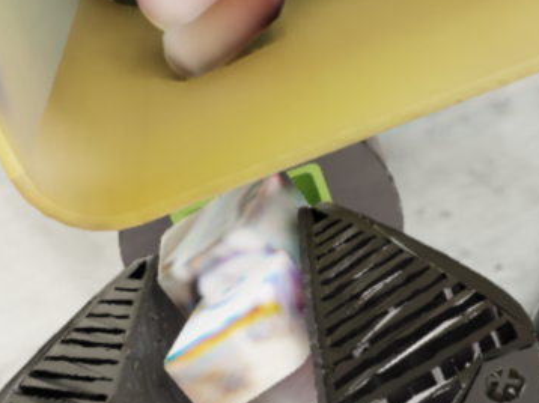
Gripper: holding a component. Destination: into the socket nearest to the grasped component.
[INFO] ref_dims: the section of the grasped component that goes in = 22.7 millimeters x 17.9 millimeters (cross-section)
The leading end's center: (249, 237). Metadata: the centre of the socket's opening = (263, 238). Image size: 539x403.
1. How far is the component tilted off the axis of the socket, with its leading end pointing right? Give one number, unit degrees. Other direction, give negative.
-1
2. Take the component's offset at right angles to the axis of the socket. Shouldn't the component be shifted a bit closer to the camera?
No
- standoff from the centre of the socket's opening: 22.0 mm
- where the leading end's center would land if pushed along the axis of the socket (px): (244, 179)
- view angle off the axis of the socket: 28 deg
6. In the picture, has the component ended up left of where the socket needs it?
Yes
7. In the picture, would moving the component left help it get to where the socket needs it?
No
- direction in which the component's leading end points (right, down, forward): [-0.16, -0.38, 0.91]
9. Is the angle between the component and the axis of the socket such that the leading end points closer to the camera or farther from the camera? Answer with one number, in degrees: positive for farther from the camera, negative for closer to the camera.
+7
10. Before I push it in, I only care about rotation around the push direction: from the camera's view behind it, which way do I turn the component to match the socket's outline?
Clockwise
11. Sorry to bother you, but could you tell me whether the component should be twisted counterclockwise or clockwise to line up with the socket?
Clockwise
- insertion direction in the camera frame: [-0.14, -0.50, 0.86]
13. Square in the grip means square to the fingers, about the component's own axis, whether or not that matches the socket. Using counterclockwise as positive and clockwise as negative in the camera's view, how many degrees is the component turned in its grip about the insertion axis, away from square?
+14°
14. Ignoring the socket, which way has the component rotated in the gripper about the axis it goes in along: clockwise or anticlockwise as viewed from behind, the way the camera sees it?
anticlockwise
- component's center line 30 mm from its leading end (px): (261, 315)
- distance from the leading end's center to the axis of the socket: 12.6 mm
